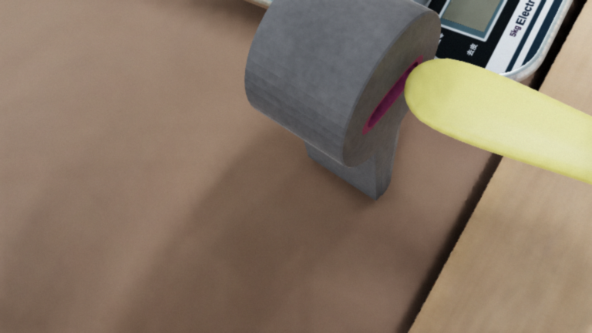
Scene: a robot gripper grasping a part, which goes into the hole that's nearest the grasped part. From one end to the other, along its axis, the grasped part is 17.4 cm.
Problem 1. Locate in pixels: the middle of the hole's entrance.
[393, 94]
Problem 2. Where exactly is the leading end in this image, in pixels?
[407, 78]
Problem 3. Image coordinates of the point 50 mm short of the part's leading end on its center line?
[586, 149]
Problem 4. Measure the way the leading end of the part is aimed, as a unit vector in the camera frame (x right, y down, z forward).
[-0.89, -0.41, 0.21]
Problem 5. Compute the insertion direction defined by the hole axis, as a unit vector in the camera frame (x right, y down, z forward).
[-0.78, -0.52, 0.36]
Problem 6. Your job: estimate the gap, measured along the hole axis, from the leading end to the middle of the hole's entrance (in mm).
3 mm
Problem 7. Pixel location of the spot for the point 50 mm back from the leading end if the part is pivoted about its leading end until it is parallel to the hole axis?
[580, 171]
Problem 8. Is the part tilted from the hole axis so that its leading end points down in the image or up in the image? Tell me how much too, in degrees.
down, 7°
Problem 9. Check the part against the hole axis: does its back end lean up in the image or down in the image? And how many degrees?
up, 7°
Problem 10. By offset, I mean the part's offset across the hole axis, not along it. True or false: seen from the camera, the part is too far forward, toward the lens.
True
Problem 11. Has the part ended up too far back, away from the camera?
No
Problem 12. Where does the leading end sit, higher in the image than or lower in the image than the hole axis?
higher
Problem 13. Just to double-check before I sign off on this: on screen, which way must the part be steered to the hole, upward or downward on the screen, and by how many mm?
Downward, 6 mm
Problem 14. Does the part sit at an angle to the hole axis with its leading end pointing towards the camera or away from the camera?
towards
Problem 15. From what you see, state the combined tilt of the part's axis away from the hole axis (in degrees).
12°
